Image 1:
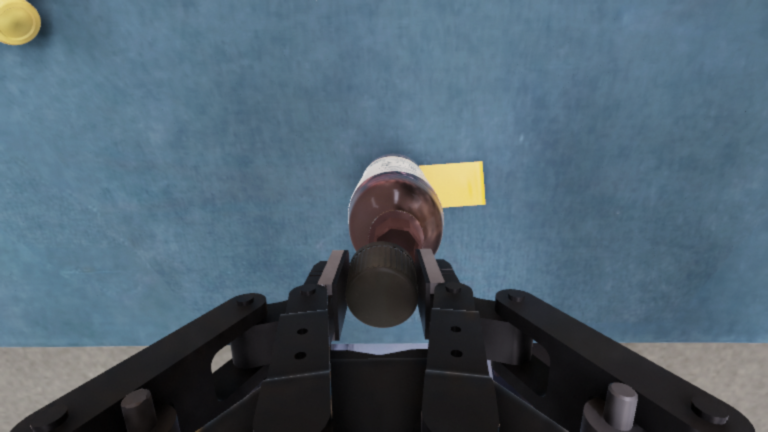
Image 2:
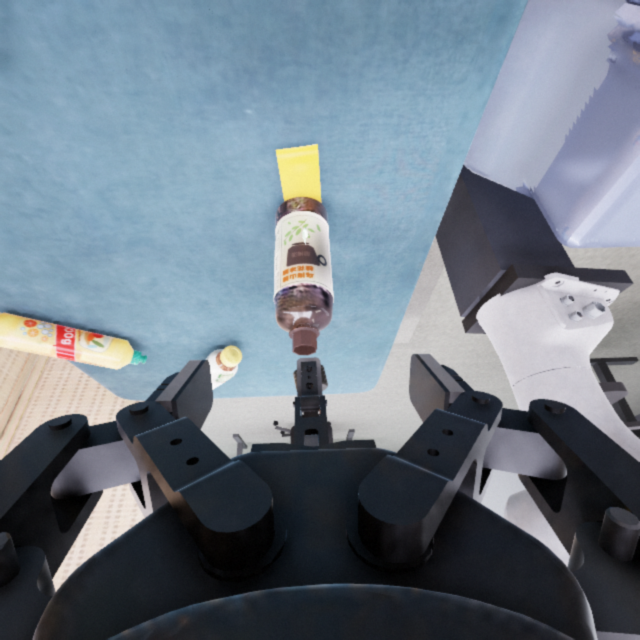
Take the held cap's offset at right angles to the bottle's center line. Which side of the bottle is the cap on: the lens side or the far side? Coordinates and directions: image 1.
the far side
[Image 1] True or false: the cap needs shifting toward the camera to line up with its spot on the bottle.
True
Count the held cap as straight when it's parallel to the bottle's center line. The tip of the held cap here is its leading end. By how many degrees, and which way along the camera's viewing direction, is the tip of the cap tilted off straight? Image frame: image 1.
11° toward the camera
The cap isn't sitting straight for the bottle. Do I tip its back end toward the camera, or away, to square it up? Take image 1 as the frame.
Toward
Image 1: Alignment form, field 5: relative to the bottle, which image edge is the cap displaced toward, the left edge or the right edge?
Left edge
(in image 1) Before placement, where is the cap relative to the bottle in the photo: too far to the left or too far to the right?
It's too far to the left.
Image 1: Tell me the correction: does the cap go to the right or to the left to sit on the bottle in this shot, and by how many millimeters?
To the right, 6.7 millimeters
